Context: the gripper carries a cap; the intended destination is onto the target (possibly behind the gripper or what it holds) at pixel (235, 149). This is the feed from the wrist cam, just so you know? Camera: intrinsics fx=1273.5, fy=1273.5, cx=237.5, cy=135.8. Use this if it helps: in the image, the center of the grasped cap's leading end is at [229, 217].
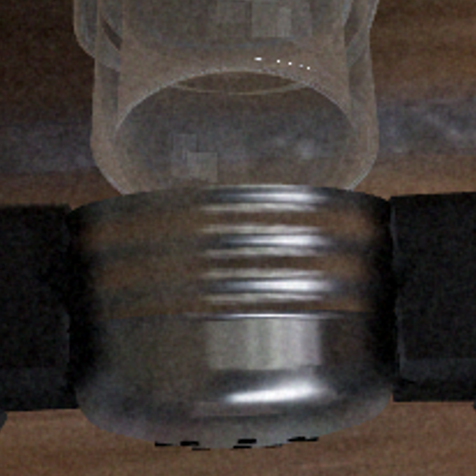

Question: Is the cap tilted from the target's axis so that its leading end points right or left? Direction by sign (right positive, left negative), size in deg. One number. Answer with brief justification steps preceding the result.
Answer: Leading end at [229, 217]
20 mm back along its center line: [236, 422]
If it were straight, that would be at [232, 402]
The difference has a component of 3.0 px right
At about 10.69 px/mm, that's 3.0 / 10.69 = 0.3 mm
Its tail end leans asin(0.3 / 20) = 1° that way, so its leading end points left
Answer: -1
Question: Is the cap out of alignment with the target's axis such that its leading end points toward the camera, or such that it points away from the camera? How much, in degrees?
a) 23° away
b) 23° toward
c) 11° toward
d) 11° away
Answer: b
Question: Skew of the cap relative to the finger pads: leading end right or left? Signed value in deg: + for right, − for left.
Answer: -1
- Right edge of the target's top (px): [381, 146]
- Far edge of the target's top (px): [236, 228]
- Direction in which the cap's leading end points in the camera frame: [-0.04, -0.97, 0.24]
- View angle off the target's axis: 54°
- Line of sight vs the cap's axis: 80°
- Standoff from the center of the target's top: 8.7 mm
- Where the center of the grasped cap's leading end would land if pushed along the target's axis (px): [227, 147]
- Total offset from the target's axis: 0.9 mm
